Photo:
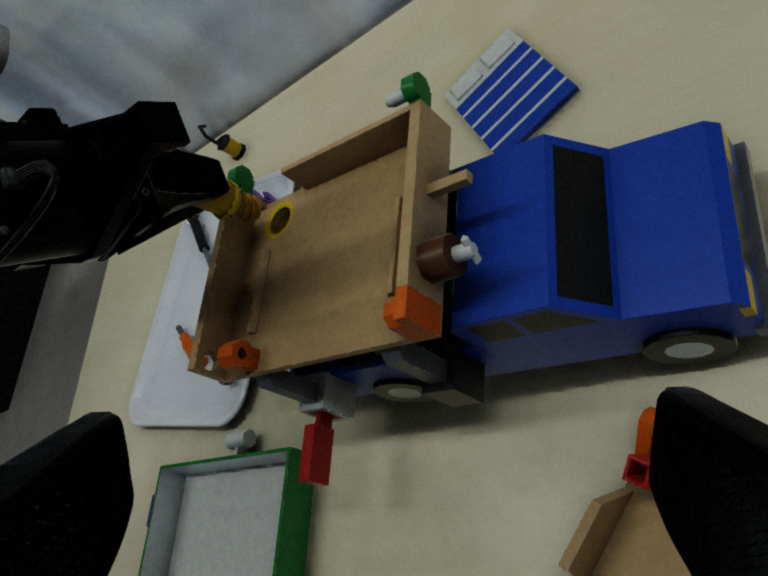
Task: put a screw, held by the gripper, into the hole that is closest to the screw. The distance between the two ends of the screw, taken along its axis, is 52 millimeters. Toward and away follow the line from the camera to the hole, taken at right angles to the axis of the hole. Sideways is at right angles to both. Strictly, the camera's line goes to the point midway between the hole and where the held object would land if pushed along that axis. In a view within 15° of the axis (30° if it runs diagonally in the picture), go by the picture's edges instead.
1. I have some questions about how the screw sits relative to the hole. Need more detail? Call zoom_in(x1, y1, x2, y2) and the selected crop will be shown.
zoom_in(210, 160, 320, 270)
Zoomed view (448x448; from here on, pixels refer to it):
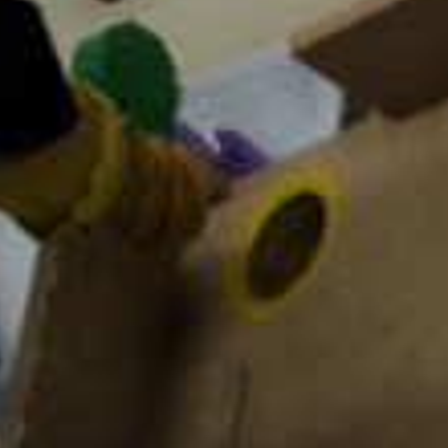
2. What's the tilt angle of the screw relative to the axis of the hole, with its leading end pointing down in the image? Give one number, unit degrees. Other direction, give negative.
-8
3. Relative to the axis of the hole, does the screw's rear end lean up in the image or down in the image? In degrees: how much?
down, 8°
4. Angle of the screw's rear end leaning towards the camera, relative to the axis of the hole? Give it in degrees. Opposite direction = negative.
3
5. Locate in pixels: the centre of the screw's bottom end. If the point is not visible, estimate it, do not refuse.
(184, 207)
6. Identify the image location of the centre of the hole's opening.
(281, 243)
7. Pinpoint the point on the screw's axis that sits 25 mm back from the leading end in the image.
(50, 158)
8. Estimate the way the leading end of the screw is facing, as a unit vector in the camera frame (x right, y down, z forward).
[0.68, 0.22, 0.70]
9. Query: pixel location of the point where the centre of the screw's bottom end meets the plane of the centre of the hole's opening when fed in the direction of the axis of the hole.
(269, 256)
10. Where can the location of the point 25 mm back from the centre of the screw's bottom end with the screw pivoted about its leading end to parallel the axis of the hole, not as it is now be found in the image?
(56, 134)
